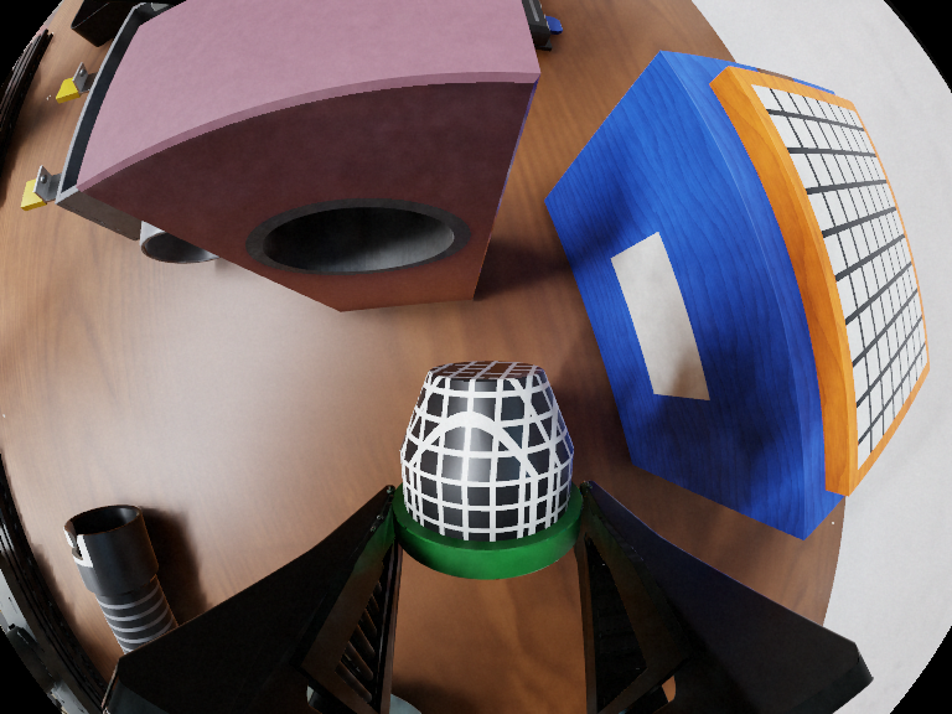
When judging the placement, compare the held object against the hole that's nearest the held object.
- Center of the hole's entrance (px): (358, 246)
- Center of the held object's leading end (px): (486, 369)
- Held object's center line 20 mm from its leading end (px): (486, 456)
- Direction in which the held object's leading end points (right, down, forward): [-0.01, -0.99, -0.13]
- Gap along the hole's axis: 30.3 mm
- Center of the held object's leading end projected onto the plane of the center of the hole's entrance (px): (474, 233)
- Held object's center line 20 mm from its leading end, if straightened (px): (493, 459)
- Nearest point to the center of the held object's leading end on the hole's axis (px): (365, 379)
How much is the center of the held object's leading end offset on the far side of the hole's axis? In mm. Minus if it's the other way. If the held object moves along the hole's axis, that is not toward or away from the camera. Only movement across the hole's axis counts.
-4.0
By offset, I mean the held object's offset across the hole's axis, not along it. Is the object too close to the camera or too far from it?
Too close
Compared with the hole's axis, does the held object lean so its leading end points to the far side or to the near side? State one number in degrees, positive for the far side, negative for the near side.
-8.6
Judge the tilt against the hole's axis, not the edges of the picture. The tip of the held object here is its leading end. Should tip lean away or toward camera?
away
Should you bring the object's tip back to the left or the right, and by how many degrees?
The left, 2.9°
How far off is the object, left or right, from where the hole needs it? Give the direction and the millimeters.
26.5 mm right
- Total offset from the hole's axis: 26.8 mm
